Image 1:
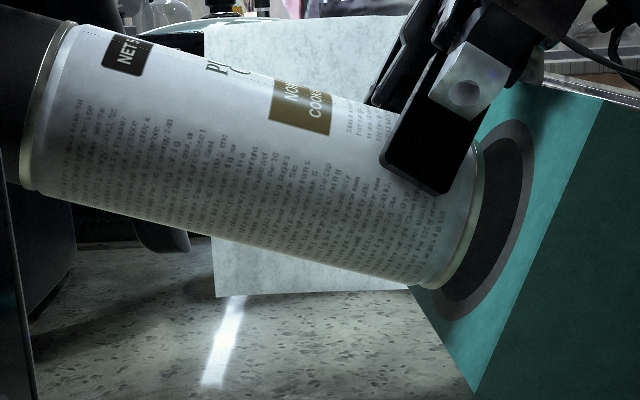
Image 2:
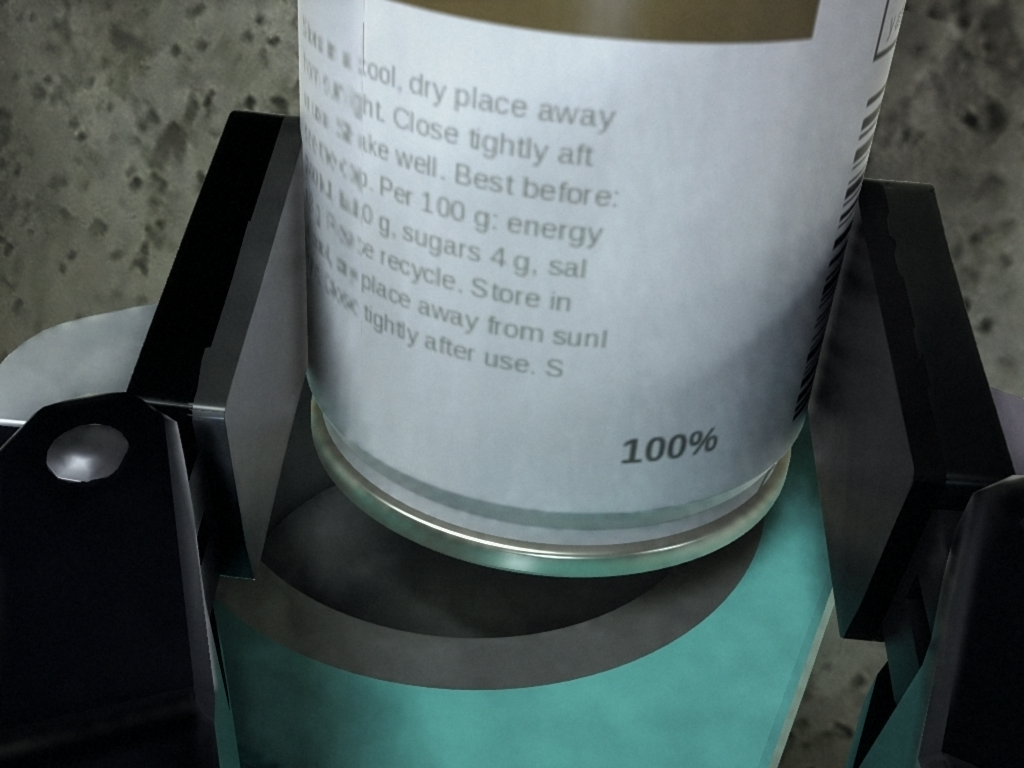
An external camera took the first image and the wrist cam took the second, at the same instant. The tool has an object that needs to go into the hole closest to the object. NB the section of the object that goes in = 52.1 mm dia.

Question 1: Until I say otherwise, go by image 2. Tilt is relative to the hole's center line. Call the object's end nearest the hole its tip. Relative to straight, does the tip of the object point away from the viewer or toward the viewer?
toward
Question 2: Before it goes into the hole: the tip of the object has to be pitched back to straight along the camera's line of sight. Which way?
Away from the lens
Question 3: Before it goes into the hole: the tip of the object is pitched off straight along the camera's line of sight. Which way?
Toward the lens
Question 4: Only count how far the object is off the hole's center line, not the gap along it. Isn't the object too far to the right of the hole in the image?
Yes
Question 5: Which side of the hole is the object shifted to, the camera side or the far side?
The camera side, 1.1 mm.
